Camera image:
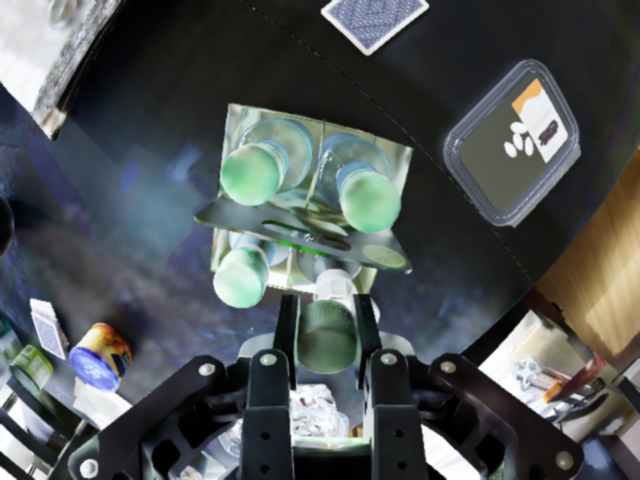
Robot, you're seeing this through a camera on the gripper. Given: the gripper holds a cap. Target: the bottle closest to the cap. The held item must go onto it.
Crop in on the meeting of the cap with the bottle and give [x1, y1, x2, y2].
[260, 260, 380, 380]
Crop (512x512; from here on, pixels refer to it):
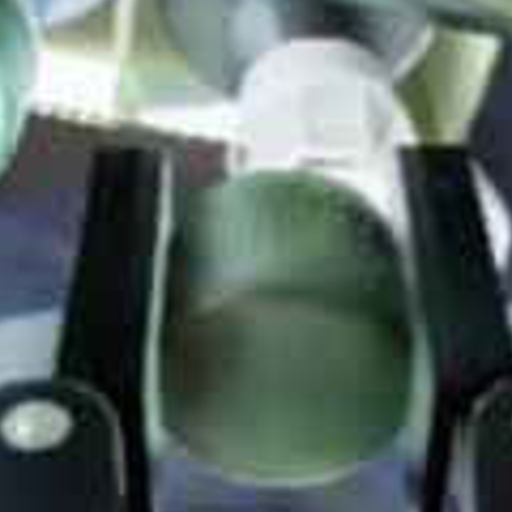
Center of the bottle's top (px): (328, 217)
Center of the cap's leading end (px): (281, 271)
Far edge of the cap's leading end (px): (289, 365)
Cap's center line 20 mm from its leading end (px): (285, 394)
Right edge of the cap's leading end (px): (402, 262)
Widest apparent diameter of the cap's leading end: 241 px
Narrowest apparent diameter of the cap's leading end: 197 px
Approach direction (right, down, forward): [-0.01, -0.38, 0.92]
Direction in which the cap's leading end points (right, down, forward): [0.00, -0.32, 0.95]
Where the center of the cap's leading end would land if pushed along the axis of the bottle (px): (277, 179)
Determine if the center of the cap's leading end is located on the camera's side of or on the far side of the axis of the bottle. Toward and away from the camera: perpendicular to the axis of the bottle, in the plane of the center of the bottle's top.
Camera's side
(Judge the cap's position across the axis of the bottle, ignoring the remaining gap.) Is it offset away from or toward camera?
Toward
